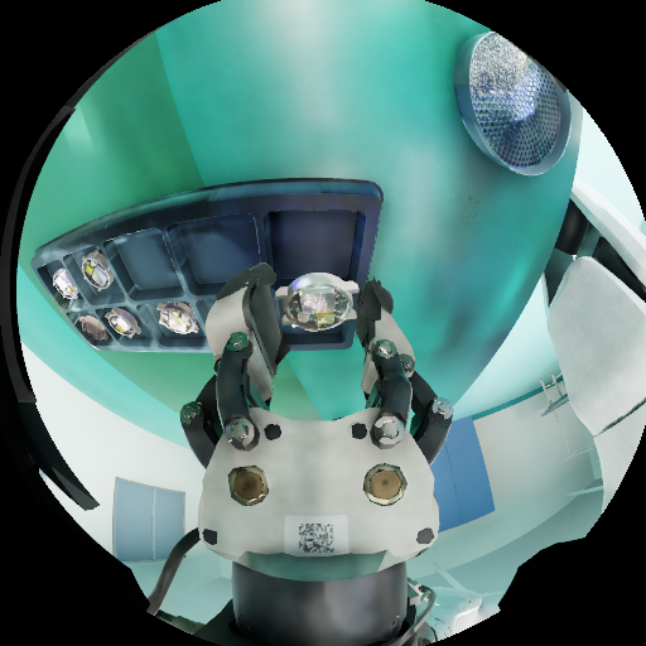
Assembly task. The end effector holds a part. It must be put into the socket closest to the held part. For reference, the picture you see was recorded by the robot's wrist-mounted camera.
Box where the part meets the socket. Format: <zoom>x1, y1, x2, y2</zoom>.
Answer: <zoom>200, 170, 380, 350</zoom>
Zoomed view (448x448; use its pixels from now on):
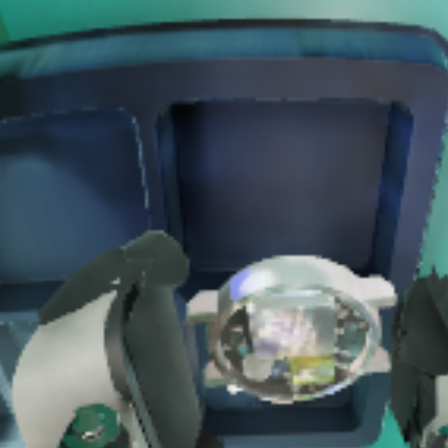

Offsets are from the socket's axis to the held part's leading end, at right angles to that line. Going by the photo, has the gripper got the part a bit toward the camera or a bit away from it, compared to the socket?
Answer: A bit away from the camera, 4.9 mm.

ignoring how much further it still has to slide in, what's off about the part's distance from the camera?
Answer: it's too far

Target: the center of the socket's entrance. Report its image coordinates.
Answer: (283, 209)

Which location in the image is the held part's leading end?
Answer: (292, 316)

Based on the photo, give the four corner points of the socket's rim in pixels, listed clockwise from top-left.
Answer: (155, 103), (414, 103), (383, 298), (179, 303)

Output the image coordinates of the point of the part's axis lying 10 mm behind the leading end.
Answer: (294, 349)

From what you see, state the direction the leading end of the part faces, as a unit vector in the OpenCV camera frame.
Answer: [-0.07, -0.76, 0.65]

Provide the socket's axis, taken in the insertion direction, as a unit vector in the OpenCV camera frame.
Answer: [-0.08, -0.75, 0.66]

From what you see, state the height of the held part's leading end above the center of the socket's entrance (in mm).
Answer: 36.9

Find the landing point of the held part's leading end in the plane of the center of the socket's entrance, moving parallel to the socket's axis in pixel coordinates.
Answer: (283, 225)
